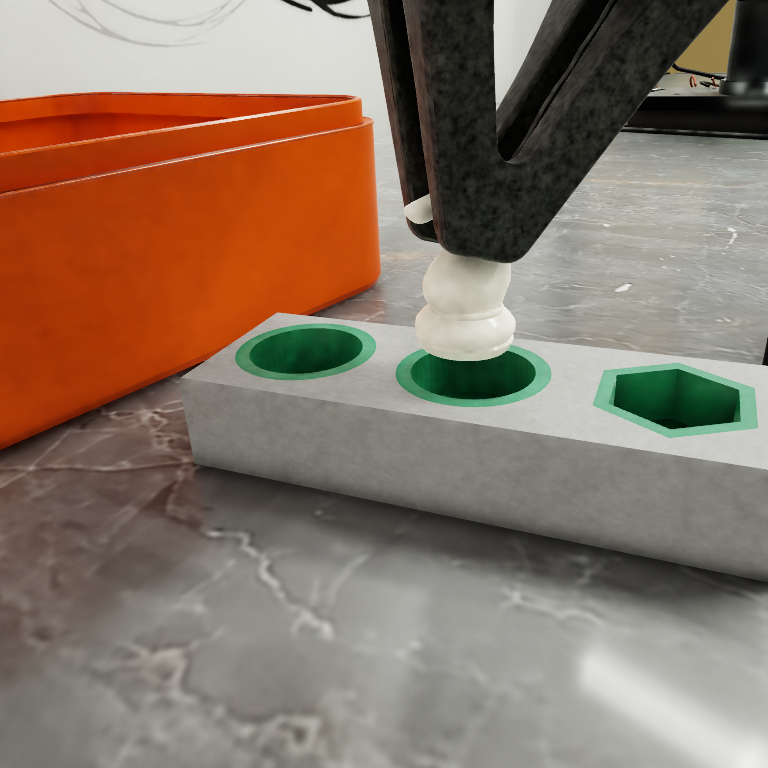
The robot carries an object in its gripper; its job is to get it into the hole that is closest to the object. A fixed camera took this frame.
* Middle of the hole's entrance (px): x=472, y=370
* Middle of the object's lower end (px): x=464, y=343
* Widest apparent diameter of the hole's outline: 125 px
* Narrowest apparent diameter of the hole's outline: 53 px
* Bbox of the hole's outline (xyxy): [410, 346, 535, 399]
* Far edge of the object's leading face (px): x=464, y=326
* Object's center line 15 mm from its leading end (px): x=467, y=265
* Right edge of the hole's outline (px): x=535, y=370
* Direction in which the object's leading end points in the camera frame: [0.01, 0.90, 0.43]
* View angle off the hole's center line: 65°
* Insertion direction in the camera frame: [0.05, 0.90, 0.44]
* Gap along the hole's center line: 6 mm
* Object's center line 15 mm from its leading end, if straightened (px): x=464, y=266
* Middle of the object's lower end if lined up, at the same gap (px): x=472, y=343
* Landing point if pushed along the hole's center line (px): x=464, y=370
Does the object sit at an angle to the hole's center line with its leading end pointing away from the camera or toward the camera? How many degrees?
Toward, 1°
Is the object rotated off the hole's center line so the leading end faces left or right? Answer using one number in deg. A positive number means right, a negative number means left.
-2
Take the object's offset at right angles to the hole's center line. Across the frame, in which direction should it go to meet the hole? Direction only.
right
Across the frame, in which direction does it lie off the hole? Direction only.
left
